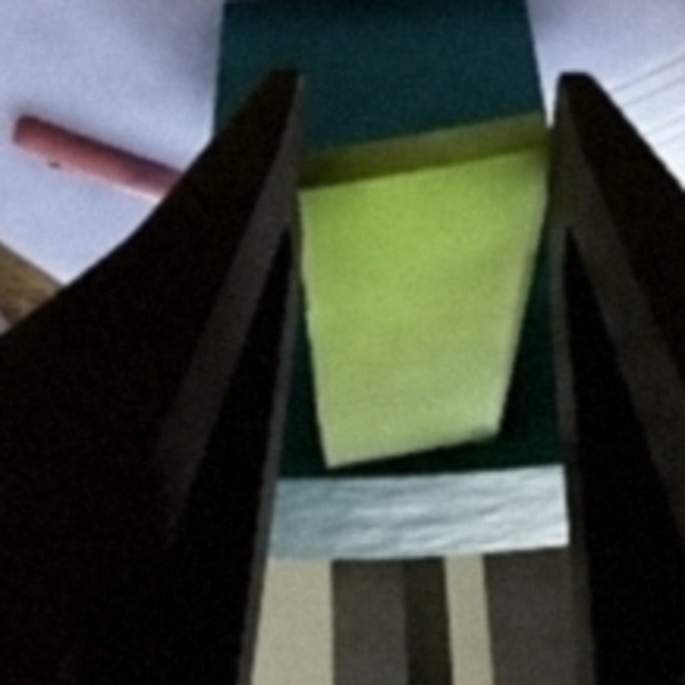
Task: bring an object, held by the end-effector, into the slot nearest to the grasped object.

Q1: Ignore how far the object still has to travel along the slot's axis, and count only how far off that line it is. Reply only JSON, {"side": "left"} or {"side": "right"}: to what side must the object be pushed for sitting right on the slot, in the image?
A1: {"side": "right"}
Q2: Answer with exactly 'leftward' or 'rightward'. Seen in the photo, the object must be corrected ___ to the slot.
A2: rightward
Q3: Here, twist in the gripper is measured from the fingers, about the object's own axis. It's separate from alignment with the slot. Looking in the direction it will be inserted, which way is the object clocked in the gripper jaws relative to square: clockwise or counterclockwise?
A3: Counterclockwise
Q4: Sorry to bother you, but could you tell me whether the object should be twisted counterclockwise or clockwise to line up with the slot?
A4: Clockwise
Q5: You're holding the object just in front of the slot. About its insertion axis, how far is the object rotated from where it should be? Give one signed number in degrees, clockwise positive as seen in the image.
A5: -10°
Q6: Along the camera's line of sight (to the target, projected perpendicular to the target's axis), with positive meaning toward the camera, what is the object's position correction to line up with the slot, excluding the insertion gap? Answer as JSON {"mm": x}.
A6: {"mm": -4.3}
